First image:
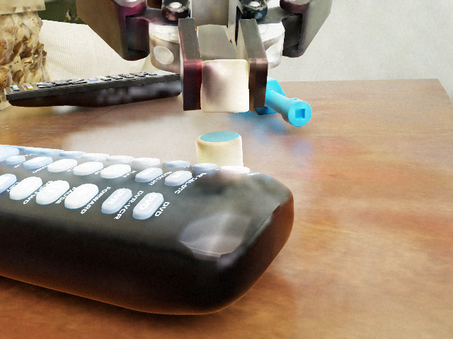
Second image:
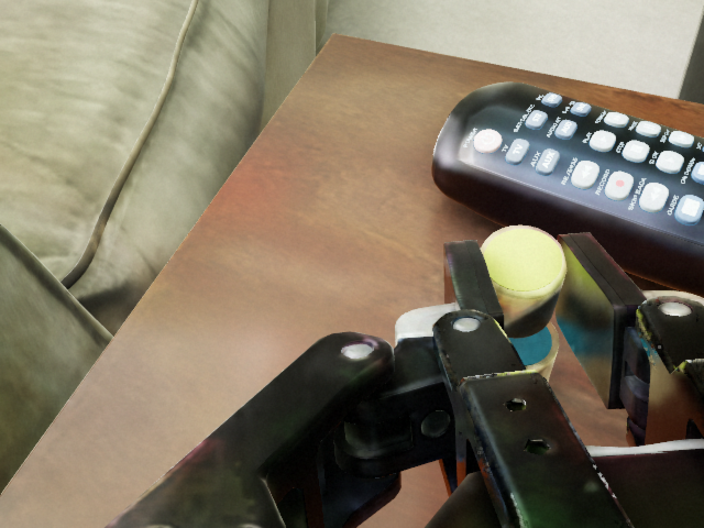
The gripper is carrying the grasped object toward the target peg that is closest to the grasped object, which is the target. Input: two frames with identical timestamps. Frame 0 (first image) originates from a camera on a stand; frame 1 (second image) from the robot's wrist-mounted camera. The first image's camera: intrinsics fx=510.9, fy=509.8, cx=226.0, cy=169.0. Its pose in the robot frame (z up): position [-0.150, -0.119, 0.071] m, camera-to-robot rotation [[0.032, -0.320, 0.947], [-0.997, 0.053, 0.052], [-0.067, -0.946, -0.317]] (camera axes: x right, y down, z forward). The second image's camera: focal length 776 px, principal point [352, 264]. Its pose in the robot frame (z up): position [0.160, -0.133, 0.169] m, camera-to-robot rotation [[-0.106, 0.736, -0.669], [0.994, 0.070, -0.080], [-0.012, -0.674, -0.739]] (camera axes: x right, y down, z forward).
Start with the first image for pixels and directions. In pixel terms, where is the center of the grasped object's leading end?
[225, 112]
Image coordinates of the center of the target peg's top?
[218, 136]
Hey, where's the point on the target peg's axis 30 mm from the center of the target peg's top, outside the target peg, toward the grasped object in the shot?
[212, 59]
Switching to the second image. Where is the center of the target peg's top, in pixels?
[521, 334]
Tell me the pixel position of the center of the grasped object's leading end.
[512, 304]
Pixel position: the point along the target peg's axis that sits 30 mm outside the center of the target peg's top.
[542, 248]
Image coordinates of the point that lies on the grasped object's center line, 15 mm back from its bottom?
[520, 269]
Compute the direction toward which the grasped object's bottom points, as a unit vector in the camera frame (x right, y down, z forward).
[0.06, 0.54, 0.84]
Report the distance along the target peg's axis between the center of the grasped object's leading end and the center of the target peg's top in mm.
9.8 mm
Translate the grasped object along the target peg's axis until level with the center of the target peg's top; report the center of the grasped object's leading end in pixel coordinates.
[506, 330]
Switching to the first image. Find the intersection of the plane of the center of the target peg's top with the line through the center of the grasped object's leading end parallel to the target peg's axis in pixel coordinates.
[226, 136]
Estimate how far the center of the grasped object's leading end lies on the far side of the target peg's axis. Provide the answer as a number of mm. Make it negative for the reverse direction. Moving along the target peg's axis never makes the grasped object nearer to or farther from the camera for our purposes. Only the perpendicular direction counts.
-1.1
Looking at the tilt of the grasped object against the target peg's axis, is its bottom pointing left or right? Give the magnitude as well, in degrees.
Left, 2°
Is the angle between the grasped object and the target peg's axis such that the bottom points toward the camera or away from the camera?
Toward
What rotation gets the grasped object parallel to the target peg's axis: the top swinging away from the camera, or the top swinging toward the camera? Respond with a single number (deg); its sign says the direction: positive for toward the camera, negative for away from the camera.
10
